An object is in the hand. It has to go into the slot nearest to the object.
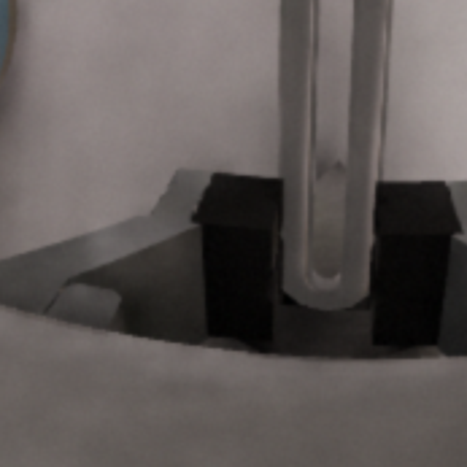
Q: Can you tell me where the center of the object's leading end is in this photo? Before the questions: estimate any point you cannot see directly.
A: [325, 306]
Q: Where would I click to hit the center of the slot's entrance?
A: [324, 299]
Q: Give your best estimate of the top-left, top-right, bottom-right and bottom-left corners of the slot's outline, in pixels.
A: [276, 286], [375, 292], [375, 310], [271, 304]
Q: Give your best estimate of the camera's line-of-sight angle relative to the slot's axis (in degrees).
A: 56.3
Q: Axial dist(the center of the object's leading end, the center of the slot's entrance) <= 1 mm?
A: Yes
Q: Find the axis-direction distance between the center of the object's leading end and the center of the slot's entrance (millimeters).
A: 0
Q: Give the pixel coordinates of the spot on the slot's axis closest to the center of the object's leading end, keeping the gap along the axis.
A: [324, 297]
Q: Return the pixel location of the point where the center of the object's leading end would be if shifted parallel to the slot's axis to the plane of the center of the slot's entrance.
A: [325, 308]
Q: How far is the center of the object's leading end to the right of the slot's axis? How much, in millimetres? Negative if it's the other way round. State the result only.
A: 0
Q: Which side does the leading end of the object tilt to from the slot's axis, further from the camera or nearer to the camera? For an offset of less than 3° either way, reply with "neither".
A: Further
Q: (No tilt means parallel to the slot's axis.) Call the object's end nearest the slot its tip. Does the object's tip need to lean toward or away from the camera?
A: It needs to lean toward the camera.
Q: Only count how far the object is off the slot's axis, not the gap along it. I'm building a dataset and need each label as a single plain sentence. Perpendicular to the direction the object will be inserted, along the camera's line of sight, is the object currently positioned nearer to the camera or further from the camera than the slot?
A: It is positioned nearer to the camera.
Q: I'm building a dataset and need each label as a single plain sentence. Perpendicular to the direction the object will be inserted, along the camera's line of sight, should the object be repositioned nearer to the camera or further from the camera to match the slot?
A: It should be repositioned further from the camera.
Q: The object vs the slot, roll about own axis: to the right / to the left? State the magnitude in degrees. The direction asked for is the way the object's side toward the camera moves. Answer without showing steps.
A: 0.1° left
